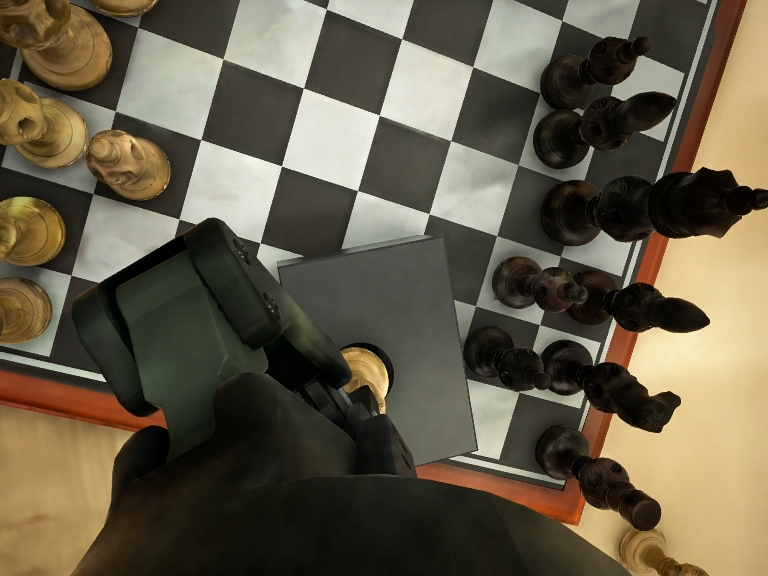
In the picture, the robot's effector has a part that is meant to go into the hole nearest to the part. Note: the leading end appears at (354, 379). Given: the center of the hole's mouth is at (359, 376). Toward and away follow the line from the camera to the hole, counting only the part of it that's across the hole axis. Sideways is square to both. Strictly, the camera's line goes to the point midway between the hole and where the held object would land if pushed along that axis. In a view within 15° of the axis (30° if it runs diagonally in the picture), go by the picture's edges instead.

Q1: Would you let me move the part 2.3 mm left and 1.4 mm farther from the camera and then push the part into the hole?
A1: No. That move goes the wrong way. Swing the part's tail end 6 degrees right and 6 degrees farther from the camera, pivoting on its leading end. Move the part 2.3 mm right and 1.4 mm farther from the camera. Then guide it straight in.
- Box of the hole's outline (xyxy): [324, 342, 394, 411]
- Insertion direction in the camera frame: [-0.19, -0.09, 0.98]
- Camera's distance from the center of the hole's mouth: 24.6 cm
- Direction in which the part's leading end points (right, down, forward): [-0.05, -0.06, 1.00]
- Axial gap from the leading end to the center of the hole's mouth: 3.9 mm
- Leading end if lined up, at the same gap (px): (361, 379)
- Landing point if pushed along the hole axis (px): (353, 377)
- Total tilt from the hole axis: 8 degrees
